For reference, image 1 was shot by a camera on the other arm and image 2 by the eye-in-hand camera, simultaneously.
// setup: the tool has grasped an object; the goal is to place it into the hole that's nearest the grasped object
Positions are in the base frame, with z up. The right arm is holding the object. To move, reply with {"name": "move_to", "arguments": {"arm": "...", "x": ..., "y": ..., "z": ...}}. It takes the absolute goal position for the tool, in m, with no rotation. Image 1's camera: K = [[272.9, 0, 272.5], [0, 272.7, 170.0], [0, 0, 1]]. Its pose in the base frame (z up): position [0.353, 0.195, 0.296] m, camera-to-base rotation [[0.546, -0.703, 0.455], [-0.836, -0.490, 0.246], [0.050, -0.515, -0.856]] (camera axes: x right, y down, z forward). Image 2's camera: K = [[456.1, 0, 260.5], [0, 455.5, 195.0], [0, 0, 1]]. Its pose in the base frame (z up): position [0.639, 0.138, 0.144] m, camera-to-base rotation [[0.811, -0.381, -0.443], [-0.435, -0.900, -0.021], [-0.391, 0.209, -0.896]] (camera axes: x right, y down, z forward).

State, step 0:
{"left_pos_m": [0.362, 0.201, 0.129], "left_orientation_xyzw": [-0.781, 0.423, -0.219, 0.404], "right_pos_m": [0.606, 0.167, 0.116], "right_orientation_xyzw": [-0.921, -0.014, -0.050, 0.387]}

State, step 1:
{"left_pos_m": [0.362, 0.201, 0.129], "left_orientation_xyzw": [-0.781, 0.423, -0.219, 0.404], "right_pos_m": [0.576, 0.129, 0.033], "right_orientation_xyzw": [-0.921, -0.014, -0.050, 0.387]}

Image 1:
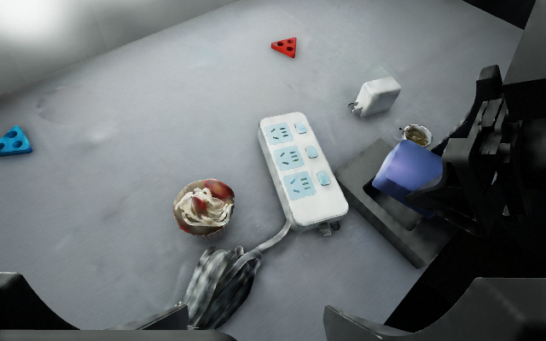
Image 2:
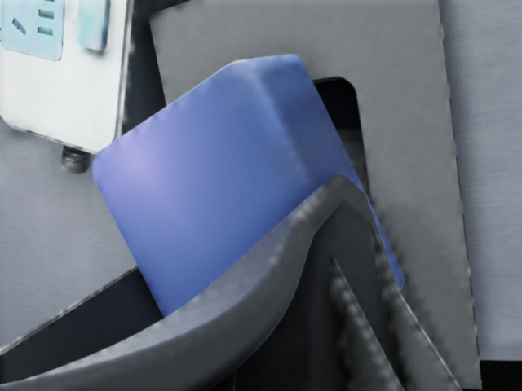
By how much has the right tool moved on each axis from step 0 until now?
[-0.030, -0.038, -0.083]
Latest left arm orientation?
[-0.781, 0.423, -0.219, 0.404]
